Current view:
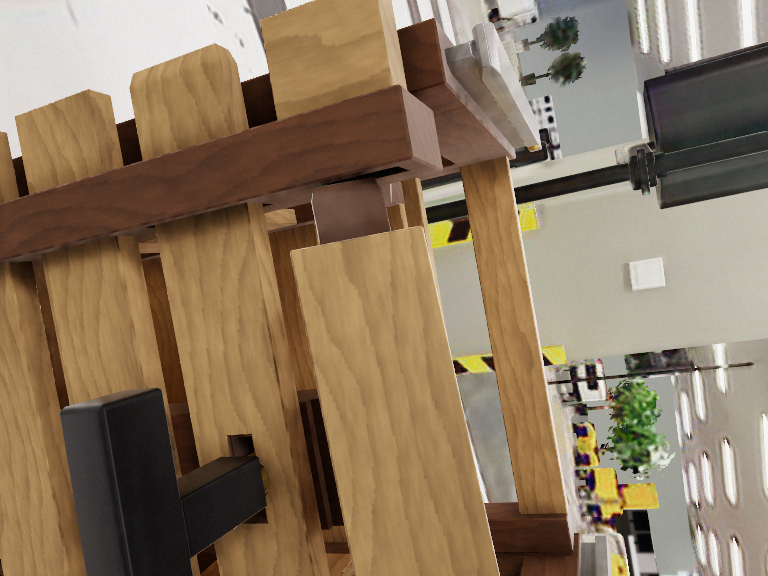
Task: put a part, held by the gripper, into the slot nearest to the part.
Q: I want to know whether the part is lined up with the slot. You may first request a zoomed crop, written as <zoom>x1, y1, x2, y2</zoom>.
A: <zoom>240, 120, 560, 440</zoom>
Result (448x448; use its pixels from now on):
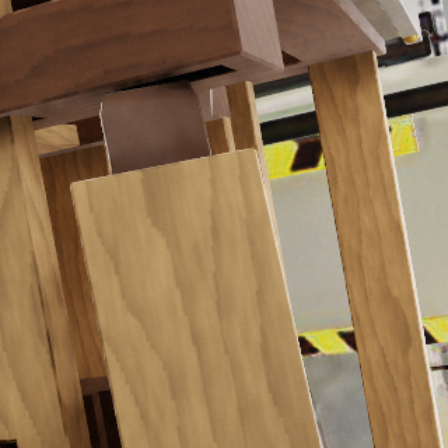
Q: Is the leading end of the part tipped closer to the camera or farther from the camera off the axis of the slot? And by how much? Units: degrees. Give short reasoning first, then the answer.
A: If it were straight, the part would be seen about 81° from end-on
It's seen about 74° from end-on
Its rear end leans 81 - 74 = 7° closer to the camera, so its leading end points farther from the camera
So: Farther, 7 degrees
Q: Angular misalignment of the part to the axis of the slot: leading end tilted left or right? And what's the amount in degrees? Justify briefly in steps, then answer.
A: Leading end at [145, 90]
30 mm back along its center line: [196, 332]
If it were straight, that would be at [188, 332]
The difference has a component of 8.2 px right
At about 8.28 px/mm, that's 8.2 / 8.28 = 1.0 mm
Its rear end leans asin(1.0 / 30) = 2° that way, so its leading end points left
So: Left, 2 degrees
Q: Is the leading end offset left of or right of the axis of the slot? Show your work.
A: Leading end at [145, 90], slot at [171, 82]
Gap along the axis ≈ 1.0 mm
Pushed straight in, it lands at [143, 82]
Its miss has a component of 26.9 px left
Scale that way ≈ 8.06 px/mm
Offset = 26.9 / 8.06 = 3.3 mm
So: Left
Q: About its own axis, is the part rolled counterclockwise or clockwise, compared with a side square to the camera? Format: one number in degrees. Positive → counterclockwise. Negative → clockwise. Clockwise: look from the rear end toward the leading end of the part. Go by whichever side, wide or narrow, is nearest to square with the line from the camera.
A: -4
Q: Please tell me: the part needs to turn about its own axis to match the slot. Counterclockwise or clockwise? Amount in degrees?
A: Counterclockwise, 26 degrees
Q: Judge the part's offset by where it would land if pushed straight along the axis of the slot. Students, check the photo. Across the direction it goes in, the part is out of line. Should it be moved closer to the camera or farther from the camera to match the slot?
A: Farther
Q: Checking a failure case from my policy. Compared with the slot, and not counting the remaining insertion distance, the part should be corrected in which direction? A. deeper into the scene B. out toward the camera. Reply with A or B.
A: A
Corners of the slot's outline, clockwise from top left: [109, 92], [217, 66], [231, 71], [129, 96]
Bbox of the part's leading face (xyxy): [98, 76, 191, 103]
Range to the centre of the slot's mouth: 10.3 cm
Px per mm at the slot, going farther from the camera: 1.3
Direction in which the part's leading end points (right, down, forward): [-0.21, -0.97, 0.09]
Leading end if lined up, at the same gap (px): [172, 90]
